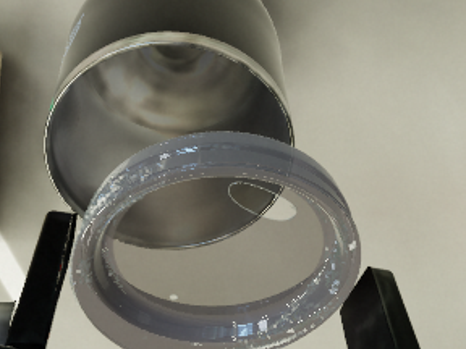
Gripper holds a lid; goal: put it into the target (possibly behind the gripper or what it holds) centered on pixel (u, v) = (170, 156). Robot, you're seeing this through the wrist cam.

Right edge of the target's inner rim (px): [290, 154]
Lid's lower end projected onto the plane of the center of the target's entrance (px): [213, 179]
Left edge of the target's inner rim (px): [48, 158]
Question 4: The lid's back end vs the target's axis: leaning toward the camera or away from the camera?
Away
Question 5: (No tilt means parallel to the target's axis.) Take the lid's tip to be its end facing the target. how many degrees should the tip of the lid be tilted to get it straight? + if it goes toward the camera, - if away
-6°
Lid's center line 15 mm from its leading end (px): [218, 273]
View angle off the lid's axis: 48°
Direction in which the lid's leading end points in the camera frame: [-0.04, -0.57, 0.82]
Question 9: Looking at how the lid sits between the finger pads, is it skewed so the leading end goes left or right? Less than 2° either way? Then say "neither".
neither
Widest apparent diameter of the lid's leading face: 258 px
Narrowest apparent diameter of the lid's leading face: 178 px
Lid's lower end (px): [216, 230]
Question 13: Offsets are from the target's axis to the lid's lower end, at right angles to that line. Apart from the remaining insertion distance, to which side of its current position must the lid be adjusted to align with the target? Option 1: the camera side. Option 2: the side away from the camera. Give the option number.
1
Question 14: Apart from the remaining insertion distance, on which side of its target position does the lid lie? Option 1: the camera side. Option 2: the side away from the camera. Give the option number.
2
